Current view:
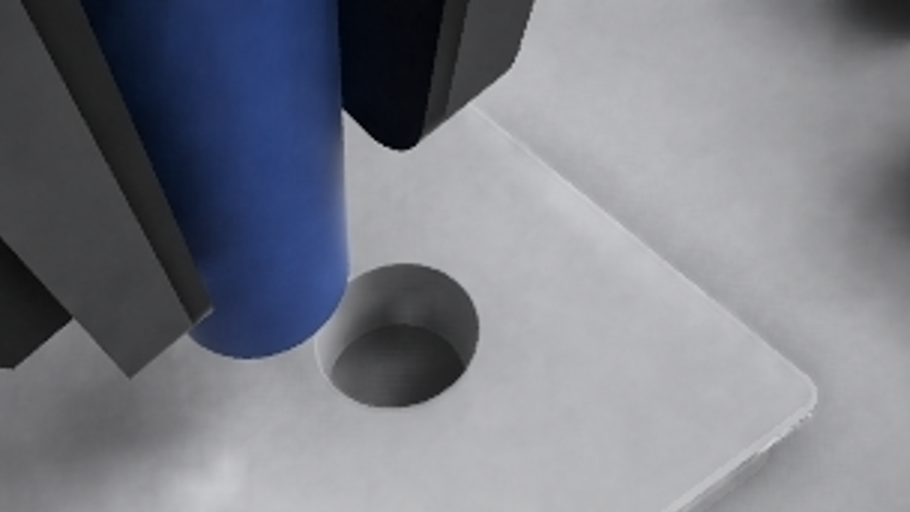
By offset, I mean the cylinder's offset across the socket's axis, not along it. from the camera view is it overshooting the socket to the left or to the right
to the left
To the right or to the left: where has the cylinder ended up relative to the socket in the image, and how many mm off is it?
To the left, 12 mm
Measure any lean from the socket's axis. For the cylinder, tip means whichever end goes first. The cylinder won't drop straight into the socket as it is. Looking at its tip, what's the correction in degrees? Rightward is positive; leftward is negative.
+2°
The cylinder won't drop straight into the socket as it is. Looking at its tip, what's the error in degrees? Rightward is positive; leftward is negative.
-2°
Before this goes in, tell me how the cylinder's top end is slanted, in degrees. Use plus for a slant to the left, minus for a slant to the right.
-2°
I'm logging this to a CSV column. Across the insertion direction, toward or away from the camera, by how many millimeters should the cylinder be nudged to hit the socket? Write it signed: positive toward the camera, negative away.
-1
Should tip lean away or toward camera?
toward
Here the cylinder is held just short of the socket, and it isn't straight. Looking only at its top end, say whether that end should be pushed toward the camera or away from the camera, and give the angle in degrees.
Away from the camera, 3°
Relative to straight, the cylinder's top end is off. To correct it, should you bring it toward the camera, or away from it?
away
